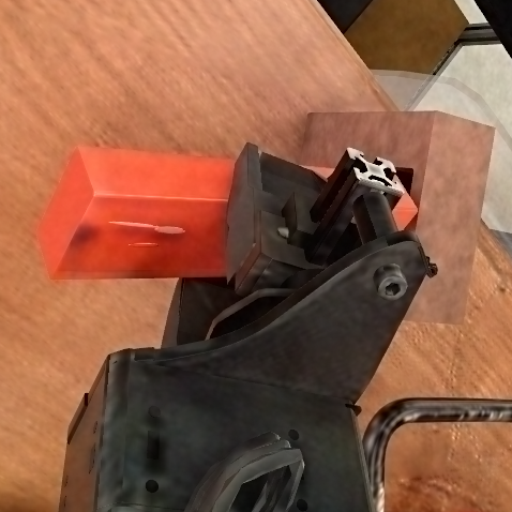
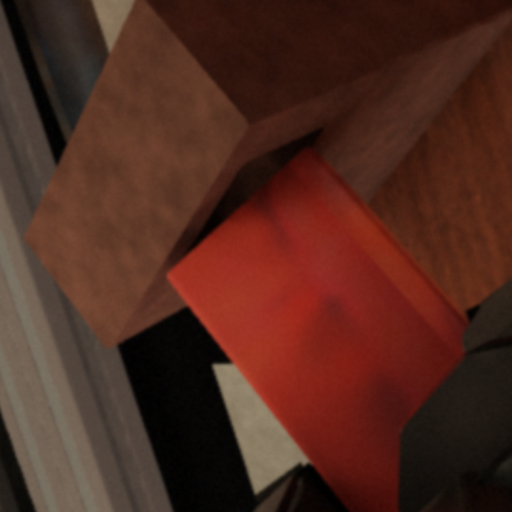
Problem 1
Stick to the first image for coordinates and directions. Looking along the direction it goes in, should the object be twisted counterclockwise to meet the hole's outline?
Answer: Yes.
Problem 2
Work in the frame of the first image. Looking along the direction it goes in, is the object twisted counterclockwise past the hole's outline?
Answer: No.
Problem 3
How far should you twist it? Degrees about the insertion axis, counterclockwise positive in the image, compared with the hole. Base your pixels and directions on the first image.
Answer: +42
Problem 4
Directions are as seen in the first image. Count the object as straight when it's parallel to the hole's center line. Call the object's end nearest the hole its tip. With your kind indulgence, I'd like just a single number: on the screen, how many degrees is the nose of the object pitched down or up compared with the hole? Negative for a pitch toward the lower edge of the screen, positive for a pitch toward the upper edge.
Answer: +5°
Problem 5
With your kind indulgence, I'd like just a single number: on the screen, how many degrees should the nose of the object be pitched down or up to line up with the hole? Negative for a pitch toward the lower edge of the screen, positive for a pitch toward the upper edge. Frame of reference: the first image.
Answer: -5°
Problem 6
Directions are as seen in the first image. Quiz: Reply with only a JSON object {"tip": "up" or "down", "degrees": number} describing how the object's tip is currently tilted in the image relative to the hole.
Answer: {"tip": "up", "degrees": 5}
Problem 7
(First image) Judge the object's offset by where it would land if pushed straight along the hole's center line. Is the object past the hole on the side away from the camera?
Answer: No
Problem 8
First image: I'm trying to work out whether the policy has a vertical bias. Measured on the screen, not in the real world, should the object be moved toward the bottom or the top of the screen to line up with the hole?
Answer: Top
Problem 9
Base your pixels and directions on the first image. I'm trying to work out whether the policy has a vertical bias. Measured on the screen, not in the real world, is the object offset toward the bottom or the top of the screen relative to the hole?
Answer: Bottom
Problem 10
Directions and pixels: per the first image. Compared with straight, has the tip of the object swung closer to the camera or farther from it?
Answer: farther
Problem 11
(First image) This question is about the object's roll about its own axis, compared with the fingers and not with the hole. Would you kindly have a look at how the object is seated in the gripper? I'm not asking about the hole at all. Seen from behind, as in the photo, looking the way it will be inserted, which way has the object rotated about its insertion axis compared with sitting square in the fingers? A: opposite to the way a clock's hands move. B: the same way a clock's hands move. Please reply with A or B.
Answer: B
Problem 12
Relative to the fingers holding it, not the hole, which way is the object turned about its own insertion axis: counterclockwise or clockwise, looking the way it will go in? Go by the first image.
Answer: Clockwise
